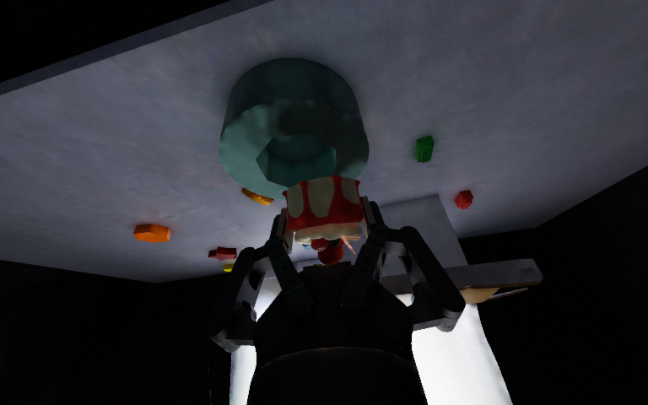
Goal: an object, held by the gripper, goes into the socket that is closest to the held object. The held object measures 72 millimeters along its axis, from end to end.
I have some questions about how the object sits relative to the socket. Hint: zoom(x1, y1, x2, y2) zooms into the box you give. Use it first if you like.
zoom(170, 80, 390, 300)
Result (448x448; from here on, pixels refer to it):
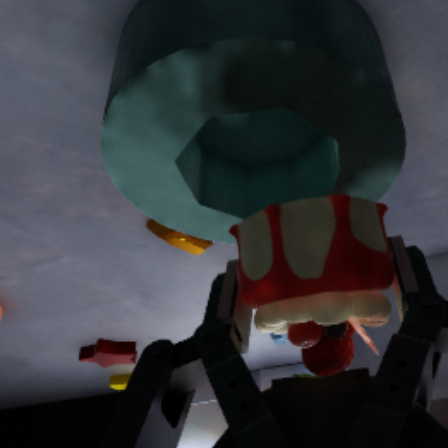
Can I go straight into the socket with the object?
No. Tilt the object's tail end 3° to the left and 16° toward the viewer, pivoting on its leading end. Shift the object 19 mm to the left and 13 mm toward the viewer. Then guide it straight in.
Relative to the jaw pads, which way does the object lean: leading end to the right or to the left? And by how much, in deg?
left, 1°
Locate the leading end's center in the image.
[308, 223]
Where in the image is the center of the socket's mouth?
[260, 172]
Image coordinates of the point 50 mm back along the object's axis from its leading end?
[324, 338]
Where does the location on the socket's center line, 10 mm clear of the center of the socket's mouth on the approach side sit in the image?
[261, 191]
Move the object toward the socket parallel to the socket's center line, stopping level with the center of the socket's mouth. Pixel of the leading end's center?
[304, 188]
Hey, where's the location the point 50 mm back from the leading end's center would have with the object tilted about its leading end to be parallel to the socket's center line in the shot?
[319, 332]
